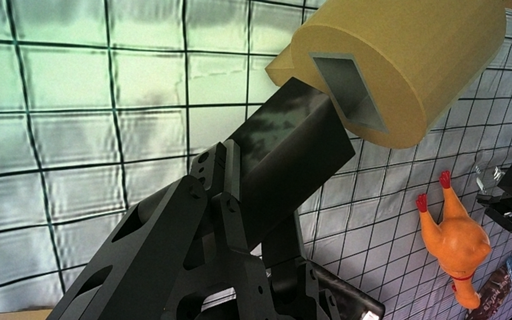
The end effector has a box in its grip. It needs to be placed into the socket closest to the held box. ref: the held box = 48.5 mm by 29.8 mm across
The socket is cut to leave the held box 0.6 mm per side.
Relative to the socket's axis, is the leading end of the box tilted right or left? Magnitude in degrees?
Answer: 3° right

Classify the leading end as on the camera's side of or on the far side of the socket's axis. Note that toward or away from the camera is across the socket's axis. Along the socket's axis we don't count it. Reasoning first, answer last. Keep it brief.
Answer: Leading end at [326, 115], socket at [348, 93]
Gap along the axis ≈ 21.2 mm
Pushed straight in, it lands at [352, 88]
Its miss has a component of 6.0 px towards the camera
Scale that way ≈ 0.88 px/mm
Offset = 6.0 / 0.88 = 6.8 mm
=> camera's side

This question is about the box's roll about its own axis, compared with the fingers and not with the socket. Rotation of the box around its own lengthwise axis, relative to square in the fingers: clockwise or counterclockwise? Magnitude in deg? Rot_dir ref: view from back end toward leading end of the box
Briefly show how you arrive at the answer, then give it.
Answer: Across its leading end, its midline runs from [309, 105] to [345, 127]
Square in the fingers, that would run from [311, 108] to [343, 124]
So it's rolled about 10° clockwise
=> 10° clockwise

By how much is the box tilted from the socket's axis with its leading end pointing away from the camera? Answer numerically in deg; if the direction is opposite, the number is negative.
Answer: -5

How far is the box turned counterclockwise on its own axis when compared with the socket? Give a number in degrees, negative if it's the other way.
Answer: -10
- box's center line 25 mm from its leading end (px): [292, 147]
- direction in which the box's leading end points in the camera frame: [0.73, -0.68, 0.01]
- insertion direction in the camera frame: [0.69, -0.72, 0.10]
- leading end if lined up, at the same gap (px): [323, 119]
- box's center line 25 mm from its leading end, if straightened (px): [294, 149]
